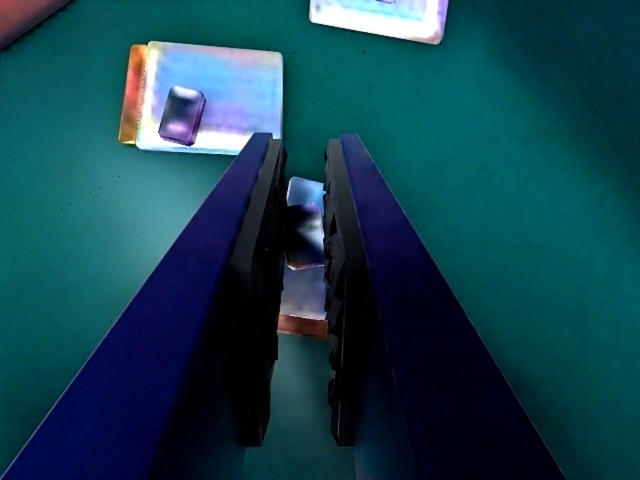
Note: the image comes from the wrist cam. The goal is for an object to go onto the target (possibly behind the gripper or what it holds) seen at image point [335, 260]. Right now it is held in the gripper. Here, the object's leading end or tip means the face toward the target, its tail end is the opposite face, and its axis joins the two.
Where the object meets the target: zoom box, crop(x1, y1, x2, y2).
crop(100, 60, 480, 440)
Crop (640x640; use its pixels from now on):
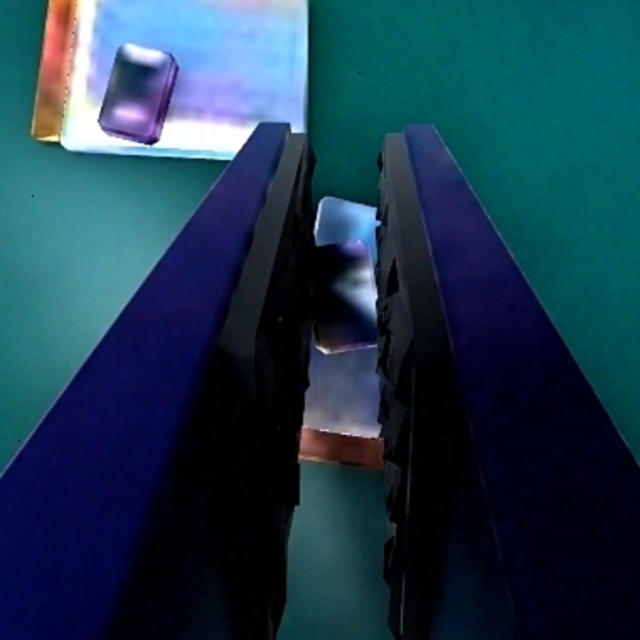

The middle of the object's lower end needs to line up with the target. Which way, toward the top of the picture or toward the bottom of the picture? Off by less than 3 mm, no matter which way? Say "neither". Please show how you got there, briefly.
Leading end at (343, 298), target at (395, 337)
Gap along the axis ≈ 13.2 mm
Pushed straight on, it lands at (340, 308)
Its miss has a component of 29.0 px toward the top of the picture
Scale that way ≈ 6.79 px/mm
Offset = 29.0 / 6.79 = 4.3 mm
=> Down

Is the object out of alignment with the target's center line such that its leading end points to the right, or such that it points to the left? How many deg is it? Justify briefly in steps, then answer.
Leading end at (343, 298)
10 mm back along its center line: (342, 285)
If it were straight, that would be at (346, 288)
The difference has a component of 3.7 px to the left
At about 8.6 px/mm, that's 3.7 / 8.6 = 0.4 mm
Its tail end leans asin(0.4 / 10) = 2° that way, so its leading end points to the right
=> 2 degrees right
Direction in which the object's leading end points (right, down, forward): [-0.02, 0.14, 0.99]
